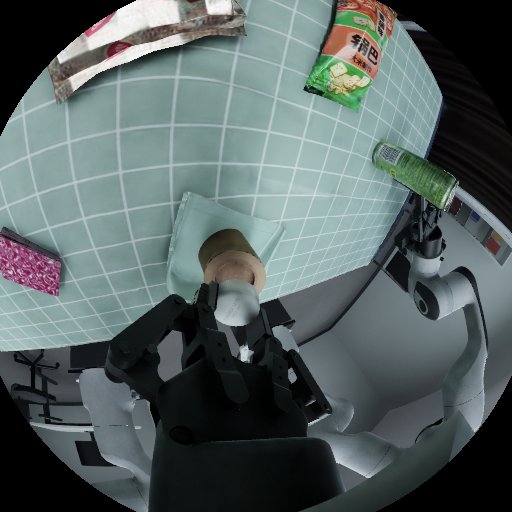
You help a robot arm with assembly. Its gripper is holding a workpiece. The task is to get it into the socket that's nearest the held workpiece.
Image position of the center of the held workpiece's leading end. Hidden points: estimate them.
[235, 298]

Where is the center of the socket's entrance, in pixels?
[234, 279]

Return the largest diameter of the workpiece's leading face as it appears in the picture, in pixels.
47 px

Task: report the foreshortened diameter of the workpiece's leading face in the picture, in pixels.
36 px

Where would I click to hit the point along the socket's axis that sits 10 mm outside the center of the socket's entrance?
[235, 284]

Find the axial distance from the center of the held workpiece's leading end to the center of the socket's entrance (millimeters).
40.3 mm

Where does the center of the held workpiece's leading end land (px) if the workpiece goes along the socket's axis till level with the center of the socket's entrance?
[234, 277]

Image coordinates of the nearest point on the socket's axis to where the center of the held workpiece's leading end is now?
[235, 301]

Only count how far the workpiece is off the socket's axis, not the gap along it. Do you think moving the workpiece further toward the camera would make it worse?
Yes

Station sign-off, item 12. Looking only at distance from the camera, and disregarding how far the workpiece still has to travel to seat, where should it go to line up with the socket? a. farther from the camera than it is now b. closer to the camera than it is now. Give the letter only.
a

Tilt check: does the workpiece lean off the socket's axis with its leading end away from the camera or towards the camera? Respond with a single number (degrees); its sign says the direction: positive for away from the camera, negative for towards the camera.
-6.3

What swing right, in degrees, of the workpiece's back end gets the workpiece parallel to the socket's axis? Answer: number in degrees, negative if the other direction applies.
+4.7
